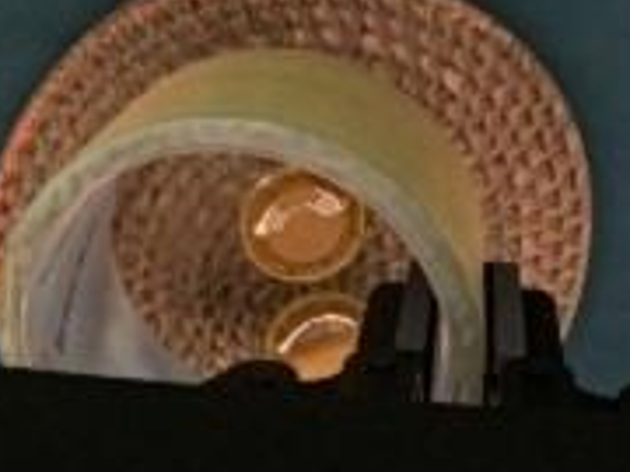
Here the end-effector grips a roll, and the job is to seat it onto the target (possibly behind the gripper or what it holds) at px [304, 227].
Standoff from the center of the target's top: 0.0201 m
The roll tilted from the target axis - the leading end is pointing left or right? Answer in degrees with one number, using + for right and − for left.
16
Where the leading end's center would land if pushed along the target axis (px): (269, 217)
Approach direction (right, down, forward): [-0.12, -0.32, 0.94]
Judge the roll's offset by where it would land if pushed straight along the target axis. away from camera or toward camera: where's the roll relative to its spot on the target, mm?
toward camera, 5.6 mm
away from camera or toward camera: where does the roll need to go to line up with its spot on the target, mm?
away from camera, 5.6 mm
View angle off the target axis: 21 degrees
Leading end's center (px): (279, 246)
